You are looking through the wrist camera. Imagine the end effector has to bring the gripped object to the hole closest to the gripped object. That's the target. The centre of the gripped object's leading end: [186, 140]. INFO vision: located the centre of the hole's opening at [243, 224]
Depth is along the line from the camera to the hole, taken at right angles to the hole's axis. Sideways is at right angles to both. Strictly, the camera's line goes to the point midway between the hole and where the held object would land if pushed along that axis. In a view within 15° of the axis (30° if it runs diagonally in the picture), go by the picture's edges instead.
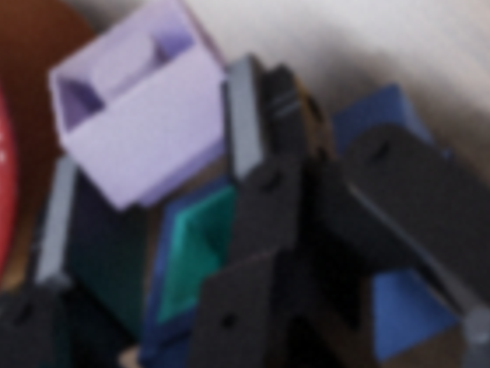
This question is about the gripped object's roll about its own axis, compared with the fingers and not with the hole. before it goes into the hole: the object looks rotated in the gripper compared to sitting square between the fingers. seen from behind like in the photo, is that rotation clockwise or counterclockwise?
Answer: counterclockwise
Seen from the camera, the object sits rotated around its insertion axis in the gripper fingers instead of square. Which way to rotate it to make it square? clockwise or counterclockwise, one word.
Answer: clockwise
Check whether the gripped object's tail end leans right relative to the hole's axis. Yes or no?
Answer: no
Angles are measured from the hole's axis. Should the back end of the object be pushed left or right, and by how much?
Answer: Right, 3°
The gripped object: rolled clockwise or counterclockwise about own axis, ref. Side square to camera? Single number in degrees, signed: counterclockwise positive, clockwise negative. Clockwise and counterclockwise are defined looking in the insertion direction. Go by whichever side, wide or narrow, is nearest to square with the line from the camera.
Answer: -8
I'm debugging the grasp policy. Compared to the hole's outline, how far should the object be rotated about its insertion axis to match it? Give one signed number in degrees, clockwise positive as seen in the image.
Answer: 14°
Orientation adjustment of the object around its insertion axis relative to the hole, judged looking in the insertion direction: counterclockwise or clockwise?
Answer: clockwise
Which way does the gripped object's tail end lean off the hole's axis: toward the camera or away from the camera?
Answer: toward
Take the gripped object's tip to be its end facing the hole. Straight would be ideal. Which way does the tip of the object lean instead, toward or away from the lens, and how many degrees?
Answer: Away from the lens, 7°
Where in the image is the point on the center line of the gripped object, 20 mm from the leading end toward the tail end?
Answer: [132, 72]
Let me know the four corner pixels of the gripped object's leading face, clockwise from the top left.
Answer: [124, 148], [225, 76], [254, 132], [142, 213]
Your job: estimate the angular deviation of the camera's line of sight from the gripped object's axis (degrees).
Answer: 61 degrees
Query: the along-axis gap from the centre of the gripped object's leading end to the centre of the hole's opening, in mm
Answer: 23 mm
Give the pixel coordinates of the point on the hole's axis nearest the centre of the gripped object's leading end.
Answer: [185, 141]
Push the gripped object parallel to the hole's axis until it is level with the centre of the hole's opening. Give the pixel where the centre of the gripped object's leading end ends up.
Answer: [245, 223]
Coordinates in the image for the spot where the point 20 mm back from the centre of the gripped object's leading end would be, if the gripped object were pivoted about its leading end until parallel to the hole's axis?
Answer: [133, 65]
